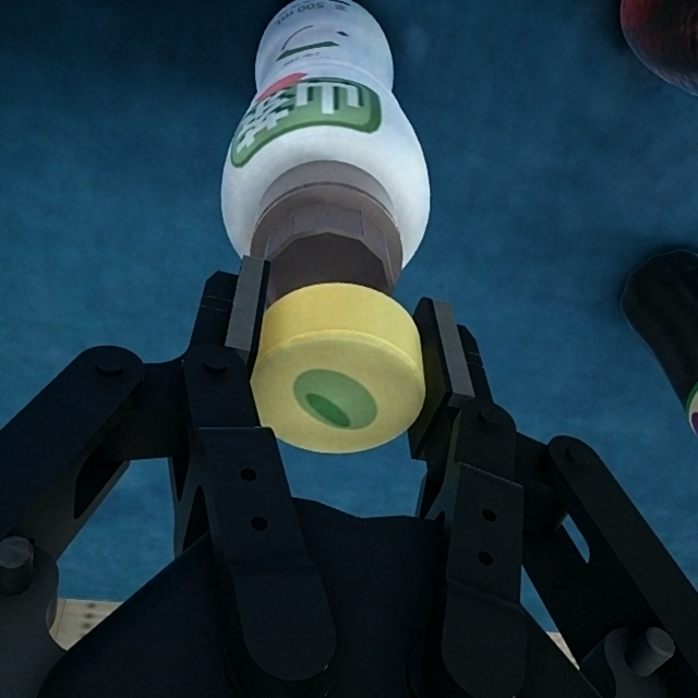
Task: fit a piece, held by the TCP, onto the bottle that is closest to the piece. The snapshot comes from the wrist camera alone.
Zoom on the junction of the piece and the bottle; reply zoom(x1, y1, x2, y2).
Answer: zoom(210, 240, 480, 510)
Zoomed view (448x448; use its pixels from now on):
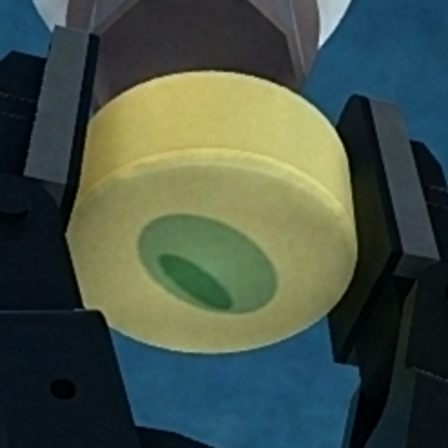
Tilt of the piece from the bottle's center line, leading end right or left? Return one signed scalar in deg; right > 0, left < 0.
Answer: +2
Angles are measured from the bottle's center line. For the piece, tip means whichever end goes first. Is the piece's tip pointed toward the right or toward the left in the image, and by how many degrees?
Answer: Toward the right, 2°
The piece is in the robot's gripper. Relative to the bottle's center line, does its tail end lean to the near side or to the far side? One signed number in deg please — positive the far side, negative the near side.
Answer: +8
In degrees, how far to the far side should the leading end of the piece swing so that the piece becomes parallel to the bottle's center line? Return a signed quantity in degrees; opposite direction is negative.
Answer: +8
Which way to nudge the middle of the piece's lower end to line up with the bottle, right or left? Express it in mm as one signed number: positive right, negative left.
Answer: -2.2
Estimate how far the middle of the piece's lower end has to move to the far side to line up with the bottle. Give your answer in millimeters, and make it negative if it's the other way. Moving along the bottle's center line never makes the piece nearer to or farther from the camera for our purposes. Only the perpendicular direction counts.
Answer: -6.1
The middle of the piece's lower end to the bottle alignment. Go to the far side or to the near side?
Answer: Near side
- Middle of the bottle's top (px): (193, 79)
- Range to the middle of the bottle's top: 18.2 cm
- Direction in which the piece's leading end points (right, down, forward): [0.00, -0.69, 0.72]
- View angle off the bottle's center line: 31°
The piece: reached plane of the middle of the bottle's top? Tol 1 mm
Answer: No
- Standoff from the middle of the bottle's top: 16.7 mm
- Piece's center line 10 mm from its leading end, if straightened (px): (211, 216)
